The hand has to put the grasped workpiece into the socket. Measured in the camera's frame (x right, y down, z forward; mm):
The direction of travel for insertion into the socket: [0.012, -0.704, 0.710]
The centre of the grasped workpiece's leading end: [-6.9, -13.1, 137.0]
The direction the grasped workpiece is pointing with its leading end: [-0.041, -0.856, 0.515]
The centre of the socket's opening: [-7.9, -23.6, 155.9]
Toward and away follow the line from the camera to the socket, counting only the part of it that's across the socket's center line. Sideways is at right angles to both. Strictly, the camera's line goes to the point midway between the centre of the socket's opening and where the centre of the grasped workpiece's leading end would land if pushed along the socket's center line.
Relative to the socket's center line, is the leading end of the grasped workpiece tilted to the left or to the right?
left

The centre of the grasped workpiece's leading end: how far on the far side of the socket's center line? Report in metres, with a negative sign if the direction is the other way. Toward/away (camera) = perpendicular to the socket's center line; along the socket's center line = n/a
-0.0060

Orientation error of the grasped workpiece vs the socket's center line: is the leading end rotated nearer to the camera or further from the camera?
nearer

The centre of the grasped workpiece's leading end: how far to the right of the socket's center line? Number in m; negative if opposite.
0.0008
